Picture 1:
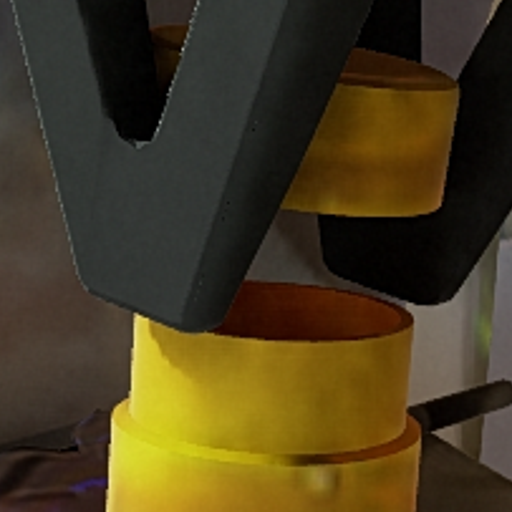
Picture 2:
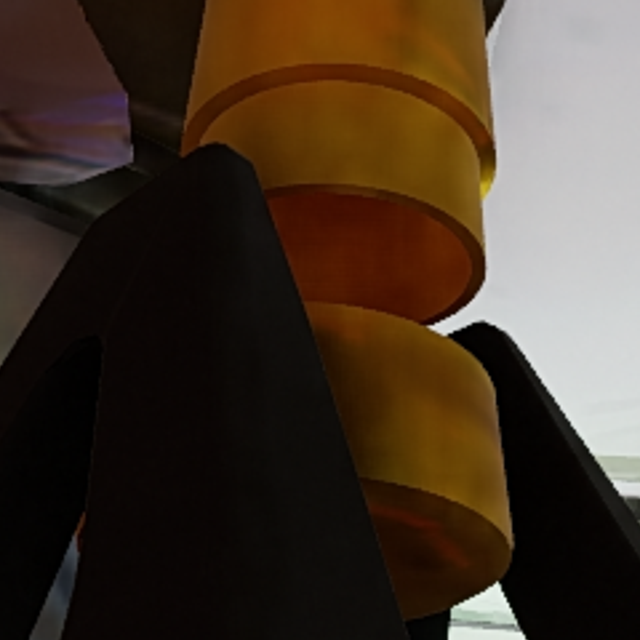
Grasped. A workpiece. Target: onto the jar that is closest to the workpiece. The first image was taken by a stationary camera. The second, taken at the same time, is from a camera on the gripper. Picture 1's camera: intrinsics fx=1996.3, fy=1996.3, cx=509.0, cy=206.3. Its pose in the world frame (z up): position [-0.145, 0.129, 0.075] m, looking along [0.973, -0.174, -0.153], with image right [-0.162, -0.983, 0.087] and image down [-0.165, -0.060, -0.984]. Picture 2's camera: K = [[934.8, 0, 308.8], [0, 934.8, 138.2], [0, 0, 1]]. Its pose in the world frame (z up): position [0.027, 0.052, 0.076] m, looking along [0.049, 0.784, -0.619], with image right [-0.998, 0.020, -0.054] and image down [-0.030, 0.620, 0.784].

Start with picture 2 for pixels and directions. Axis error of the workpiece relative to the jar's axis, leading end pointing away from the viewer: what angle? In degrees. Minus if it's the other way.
5
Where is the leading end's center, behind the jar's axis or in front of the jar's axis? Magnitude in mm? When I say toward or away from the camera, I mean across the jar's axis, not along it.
behind, 0.2 mm
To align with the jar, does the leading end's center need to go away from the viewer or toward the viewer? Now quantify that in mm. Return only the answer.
toward, 0.2 mm
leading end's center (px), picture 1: (282, 177)
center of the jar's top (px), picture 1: (276, 309)
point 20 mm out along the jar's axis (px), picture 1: (292, 85)
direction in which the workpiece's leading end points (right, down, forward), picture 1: [-0.17, 0.97, 0.17]
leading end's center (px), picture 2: (298, 409)
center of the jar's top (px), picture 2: (332, 271)
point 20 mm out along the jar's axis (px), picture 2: (321, 530)
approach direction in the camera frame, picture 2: [0.05, -0.78, 0.62]
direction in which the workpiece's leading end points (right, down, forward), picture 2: [0.02, -0.73, 0.68]
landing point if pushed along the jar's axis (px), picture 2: (307, 271)
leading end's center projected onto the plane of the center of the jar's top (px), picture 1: (273, 304)
